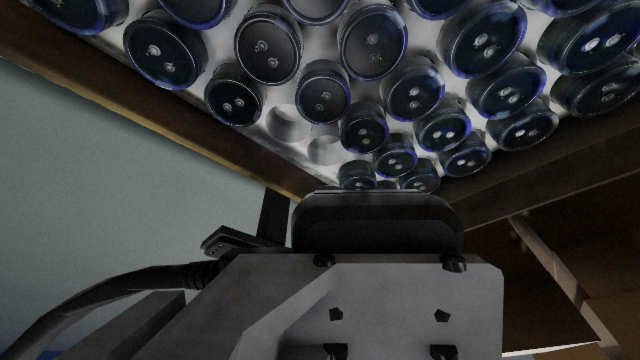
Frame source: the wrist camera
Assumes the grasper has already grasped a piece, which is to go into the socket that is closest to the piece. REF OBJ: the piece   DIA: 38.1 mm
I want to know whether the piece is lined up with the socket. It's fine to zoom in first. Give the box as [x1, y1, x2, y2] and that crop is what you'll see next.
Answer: [250, 90, 380, 220]
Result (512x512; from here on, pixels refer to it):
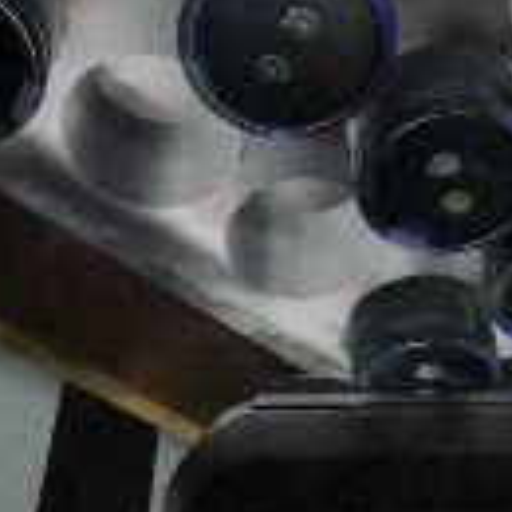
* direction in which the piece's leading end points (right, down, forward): [0.01, -0.80, 0.60]
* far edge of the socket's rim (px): (306, 301)
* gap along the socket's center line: 46.3 mm
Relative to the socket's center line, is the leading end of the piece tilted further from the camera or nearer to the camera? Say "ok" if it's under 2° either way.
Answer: nearer
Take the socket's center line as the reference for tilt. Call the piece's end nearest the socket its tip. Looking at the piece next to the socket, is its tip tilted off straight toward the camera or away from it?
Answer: Its tip is tilted off toward the camera.
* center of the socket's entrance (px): (305, 244)
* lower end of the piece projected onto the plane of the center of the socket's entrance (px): (306, 273)
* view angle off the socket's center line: 43°
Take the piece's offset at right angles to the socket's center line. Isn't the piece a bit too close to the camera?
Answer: No
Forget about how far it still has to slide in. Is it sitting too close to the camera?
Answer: No
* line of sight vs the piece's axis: 58°
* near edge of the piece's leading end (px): (309, 372)
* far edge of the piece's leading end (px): (311, 466)
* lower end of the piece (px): (310, 423)
